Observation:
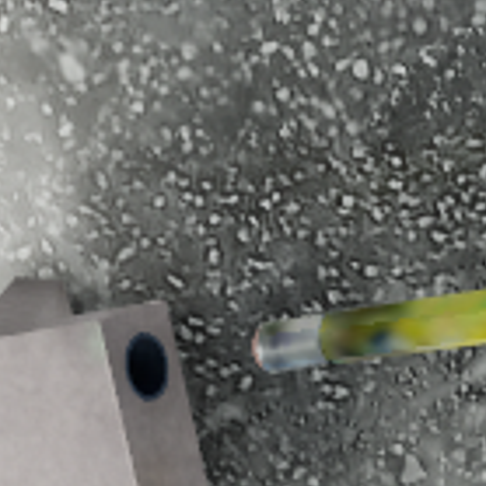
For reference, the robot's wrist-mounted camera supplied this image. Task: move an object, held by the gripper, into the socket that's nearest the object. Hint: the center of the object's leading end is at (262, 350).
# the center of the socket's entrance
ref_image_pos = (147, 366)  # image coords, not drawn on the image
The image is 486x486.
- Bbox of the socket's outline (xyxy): [128, 337, 165, 396]
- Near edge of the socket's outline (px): (128, 369)
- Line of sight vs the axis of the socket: 53 degrees
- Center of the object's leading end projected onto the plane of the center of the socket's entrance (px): (170, 366)
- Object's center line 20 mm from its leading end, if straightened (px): (383, 330)
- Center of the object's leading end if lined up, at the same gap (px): (241, 350)

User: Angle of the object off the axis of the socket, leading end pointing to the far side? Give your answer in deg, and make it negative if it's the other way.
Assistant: -2

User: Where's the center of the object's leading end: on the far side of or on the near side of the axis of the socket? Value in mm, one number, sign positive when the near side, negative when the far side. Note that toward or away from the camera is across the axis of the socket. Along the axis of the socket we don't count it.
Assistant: -5
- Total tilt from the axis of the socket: 2 degrees
